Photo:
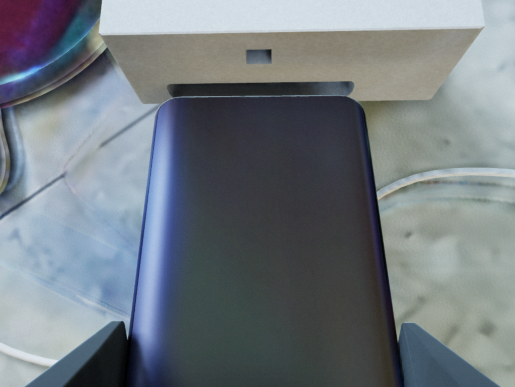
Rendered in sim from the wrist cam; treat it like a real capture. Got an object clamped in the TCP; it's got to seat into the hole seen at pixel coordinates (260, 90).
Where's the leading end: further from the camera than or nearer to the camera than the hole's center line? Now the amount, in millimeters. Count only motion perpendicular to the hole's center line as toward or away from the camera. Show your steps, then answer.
Leading end at (260, 101), hole at (260, 90)
Gap along the axis ≈ 13.9 mm
Pushed straight in, it lands at (259, 62)
Its miss has a component of 28.3 px nearer to the camera
Scale that way ≈ 1.48 px/mm
Offset = 28.3 / 1.48 = 19.1 mm
So: Nearer, 19.1 mm
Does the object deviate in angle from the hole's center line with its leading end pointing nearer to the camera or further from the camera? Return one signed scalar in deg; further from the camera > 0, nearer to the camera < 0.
12
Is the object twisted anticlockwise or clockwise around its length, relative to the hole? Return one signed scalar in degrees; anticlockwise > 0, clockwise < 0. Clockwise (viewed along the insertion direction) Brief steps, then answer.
Across its leading end, its midline runs from (169, 102) to (350, 100)
Matched to the hole, that would run from (169, 103) to (351, 99)
So it's rolled about 1° clockwise
So: -1
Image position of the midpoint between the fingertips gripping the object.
(262, 341)
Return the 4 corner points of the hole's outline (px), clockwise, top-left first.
(165, 84), (356, 81), (350, 96), (172, 99)
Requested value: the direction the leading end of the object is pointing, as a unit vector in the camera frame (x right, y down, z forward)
[-0.01, -0.89, 0.45]
